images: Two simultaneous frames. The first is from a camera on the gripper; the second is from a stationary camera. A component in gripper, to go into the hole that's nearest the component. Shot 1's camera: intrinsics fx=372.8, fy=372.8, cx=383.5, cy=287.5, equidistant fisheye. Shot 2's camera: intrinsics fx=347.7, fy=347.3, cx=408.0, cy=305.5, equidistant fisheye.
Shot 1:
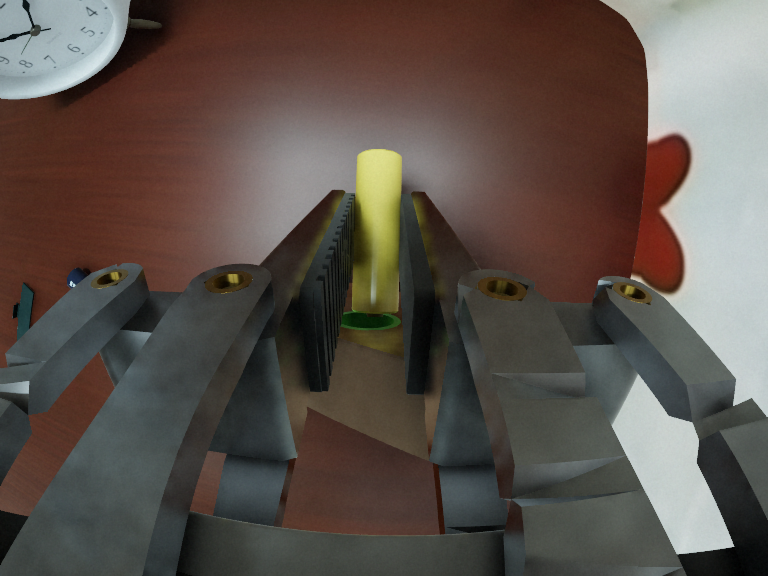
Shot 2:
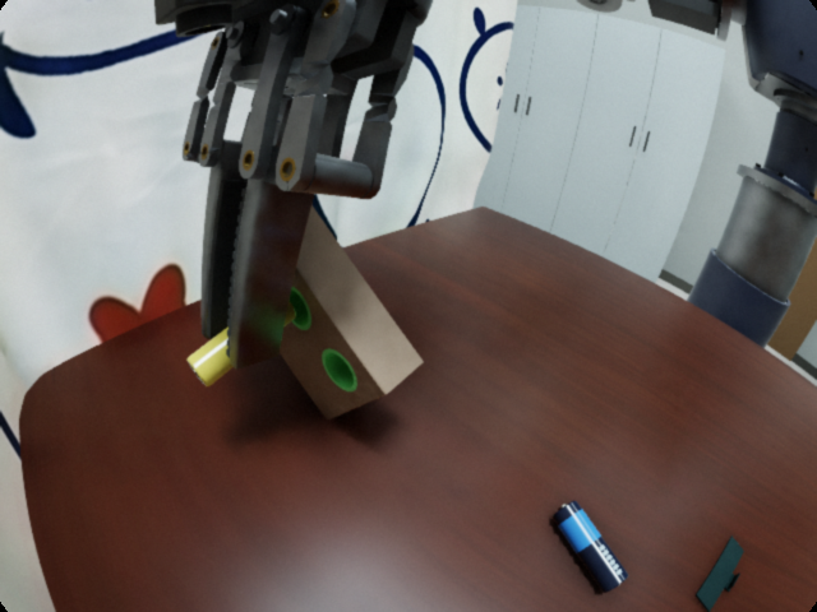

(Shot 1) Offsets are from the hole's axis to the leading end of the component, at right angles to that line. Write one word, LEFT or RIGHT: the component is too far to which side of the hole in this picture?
RIGHT
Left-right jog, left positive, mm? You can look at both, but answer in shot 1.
2.7 mm
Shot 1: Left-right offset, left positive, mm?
-2.7 mm
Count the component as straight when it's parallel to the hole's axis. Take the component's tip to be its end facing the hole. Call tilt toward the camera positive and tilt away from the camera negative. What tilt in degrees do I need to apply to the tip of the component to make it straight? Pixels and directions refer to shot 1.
-11°
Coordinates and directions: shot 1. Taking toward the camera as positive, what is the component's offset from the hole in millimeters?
2.1 mm
